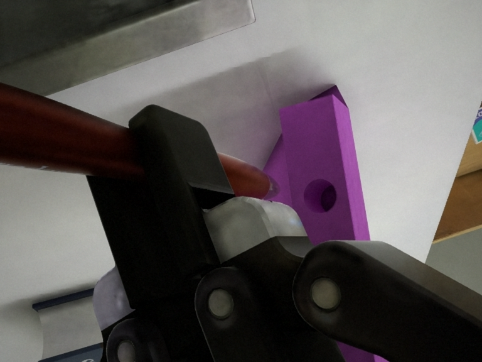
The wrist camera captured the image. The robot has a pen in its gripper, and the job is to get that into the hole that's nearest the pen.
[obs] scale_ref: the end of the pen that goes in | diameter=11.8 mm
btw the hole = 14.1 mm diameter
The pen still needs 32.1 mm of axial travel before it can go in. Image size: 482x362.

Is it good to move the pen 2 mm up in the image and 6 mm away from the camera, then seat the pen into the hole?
No. That move goes the wrong way. Move the pen 2 mm up in the image and 6 mm toward the camera. Then guide it straight in.
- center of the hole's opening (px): (319, 196)
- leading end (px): (275, 190)
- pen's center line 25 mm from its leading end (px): (243, 181)
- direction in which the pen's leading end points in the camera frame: [0.47, 0.12, 0.88]
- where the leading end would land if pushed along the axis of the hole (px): (306, 196)
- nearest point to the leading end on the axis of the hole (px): (291, 189)
